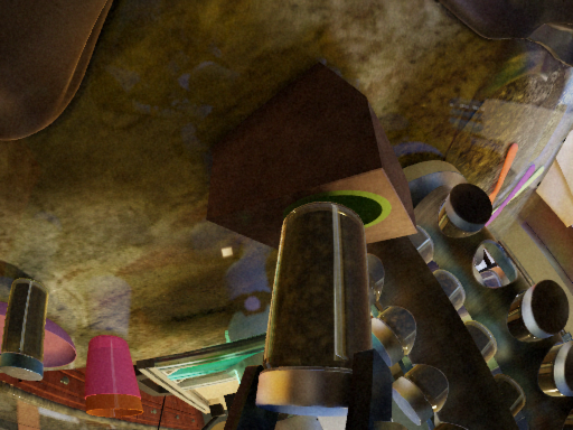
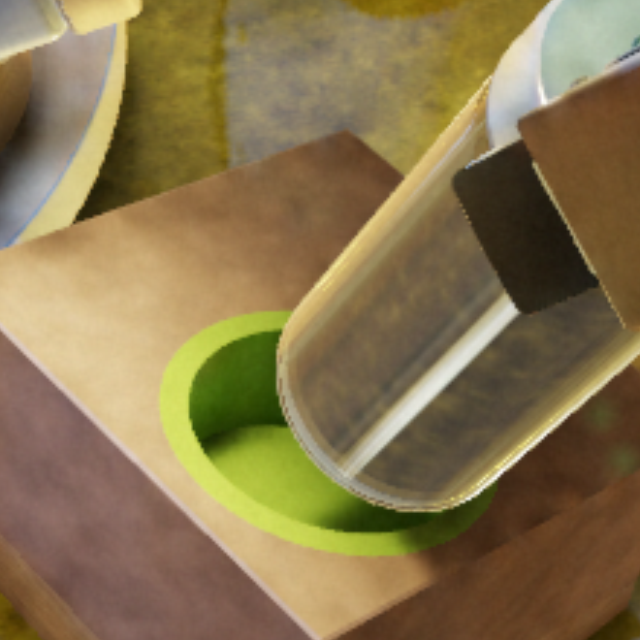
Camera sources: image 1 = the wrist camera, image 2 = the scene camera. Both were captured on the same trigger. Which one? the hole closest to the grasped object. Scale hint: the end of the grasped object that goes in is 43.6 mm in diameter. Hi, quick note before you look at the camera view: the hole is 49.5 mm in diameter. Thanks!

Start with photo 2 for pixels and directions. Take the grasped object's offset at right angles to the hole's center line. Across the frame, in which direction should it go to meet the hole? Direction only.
left

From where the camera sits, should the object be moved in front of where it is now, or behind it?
in front

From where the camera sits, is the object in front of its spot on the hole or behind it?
behind

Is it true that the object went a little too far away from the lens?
Yes

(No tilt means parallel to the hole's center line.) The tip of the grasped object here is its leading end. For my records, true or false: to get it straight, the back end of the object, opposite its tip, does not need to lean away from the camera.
False

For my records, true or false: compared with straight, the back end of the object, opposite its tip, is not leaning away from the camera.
True

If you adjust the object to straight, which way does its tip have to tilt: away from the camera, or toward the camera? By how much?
Toward the camera, 16 degrees

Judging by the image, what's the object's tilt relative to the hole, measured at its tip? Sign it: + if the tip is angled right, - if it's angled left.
-14°

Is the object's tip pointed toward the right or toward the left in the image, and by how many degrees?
Toward the left, 14°

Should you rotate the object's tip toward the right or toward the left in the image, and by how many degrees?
Toward the right, 14°
